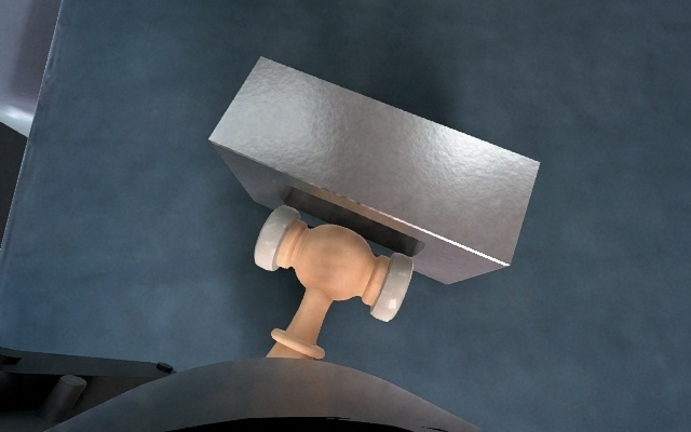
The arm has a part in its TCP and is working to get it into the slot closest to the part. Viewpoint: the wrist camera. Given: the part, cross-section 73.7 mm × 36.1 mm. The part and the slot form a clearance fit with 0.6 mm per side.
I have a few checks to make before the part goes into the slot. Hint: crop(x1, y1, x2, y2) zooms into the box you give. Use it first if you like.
crop(150, 40, 430, 320)
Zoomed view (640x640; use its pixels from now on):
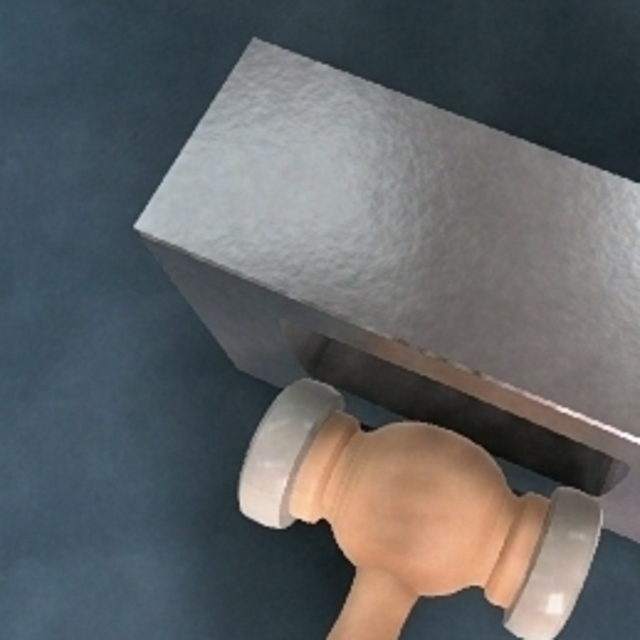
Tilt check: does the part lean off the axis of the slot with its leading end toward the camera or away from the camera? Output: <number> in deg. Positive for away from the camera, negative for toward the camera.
3
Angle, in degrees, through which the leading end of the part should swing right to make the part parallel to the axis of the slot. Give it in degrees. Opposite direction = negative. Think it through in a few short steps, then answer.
Leading end at [451, 434]
30 mm back along its center line: [397, 557]
If it were straight, that would be at [396, 557]
The difference has a component of 1.3 px right
At about 4.65 px/mm, that's 1.3 / 4.65 = 0.3 mm
Its tail end leans asin(0.3 / 30) = 1° that way, so its leading end points left
So: 1
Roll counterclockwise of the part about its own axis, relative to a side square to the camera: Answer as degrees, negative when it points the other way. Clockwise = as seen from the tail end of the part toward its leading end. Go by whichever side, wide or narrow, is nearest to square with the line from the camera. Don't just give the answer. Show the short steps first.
Across its leading end, its midline runs from [315, 377] to [592, 493]
Square to the camera, that would run from [314, 374] to [589, 495]
So it's rolled about 4° counterclockwise
So: 4
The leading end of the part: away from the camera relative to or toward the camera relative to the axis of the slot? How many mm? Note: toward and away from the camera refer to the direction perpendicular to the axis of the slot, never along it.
away, 13.1 mm
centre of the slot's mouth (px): [449, 414]
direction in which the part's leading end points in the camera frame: [0.39, -0.87, 0.32]
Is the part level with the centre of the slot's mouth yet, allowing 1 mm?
yes
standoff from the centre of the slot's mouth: 0.6 mm
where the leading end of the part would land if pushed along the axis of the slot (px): [452, 432]
